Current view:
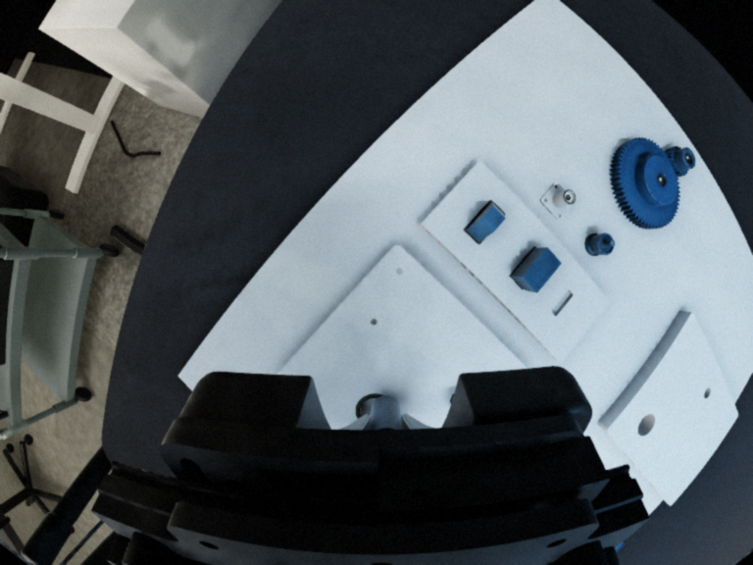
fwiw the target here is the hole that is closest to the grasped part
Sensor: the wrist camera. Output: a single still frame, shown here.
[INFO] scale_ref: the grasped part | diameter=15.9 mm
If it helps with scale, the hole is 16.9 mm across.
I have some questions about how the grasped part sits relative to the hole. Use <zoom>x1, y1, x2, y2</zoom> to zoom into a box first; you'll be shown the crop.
<zoom>330, 350, 440, 460</zoom>
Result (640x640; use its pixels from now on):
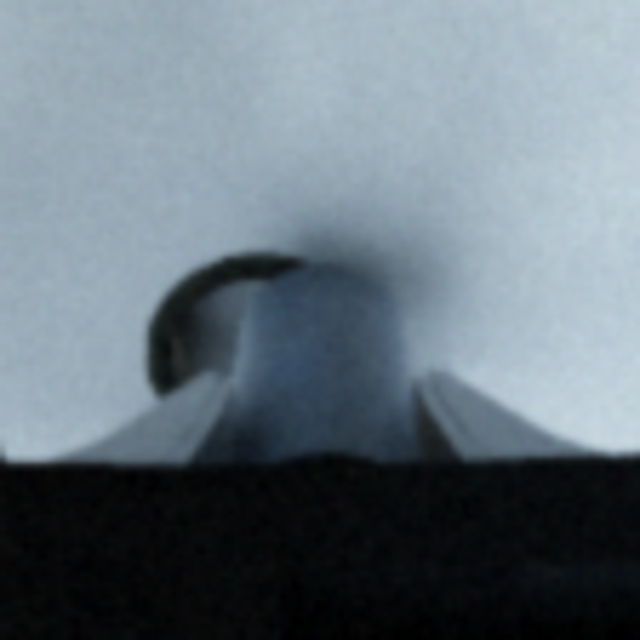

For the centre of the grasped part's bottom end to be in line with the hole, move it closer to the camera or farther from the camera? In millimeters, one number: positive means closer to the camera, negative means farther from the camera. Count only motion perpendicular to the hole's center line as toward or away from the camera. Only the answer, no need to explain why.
-4.1

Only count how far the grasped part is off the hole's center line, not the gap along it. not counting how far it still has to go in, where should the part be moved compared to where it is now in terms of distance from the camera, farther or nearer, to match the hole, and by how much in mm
farther, 4.1 mm

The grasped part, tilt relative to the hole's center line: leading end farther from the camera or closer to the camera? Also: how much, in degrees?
Farther, 6°

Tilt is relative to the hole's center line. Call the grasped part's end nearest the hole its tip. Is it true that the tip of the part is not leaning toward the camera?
Yes

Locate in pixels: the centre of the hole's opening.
(259, 359)

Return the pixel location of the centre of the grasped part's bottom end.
(324, 340)

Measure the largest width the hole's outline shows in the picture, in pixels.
176 px

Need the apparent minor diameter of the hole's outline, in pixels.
154 px

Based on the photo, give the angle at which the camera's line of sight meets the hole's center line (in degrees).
25°

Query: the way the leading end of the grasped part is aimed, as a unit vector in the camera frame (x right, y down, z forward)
[0.02, 0.04, 1.00]

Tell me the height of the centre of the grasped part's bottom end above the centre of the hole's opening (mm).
3.9 mm

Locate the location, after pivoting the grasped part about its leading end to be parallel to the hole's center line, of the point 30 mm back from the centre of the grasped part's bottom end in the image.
(323, 489)

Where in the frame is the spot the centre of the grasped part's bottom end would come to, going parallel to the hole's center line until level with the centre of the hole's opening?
(324, 324)
